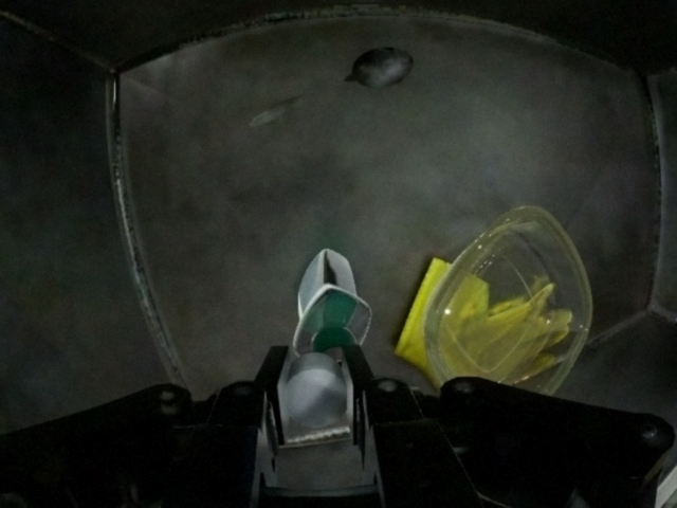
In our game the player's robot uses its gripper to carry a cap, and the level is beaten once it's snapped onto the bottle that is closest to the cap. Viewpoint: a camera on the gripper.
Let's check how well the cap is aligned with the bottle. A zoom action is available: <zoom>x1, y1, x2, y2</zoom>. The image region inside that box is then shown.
<zoom>250, 300, 430, 480</zoom>
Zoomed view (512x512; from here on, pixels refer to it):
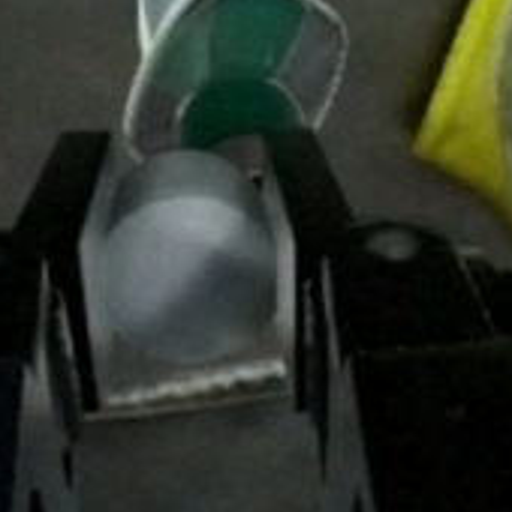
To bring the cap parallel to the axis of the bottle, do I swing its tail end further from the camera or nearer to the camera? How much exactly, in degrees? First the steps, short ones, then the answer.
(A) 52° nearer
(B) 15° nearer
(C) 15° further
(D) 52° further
If it were straight, the cap would be seen about 37° from end-on
It's seen about 22° from end-on
Its tail end leans 37 - 22 = 15° nearer to the camera, so its leading end points further from the camera
So: C
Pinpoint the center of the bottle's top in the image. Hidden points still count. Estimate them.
(249, 187)
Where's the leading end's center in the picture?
(185, 226)
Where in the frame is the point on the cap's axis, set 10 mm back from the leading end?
(187, 255)
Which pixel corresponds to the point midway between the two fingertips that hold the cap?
(186, 208)
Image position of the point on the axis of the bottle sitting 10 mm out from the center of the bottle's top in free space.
(256, 228)
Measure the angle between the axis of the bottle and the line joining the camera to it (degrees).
35
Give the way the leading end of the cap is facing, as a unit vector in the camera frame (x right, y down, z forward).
[-0.09, 0.04, 0.99]
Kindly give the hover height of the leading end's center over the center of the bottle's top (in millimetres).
6.5
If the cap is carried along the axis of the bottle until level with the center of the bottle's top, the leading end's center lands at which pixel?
(184, 200)
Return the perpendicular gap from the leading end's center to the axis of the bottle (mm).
9.6
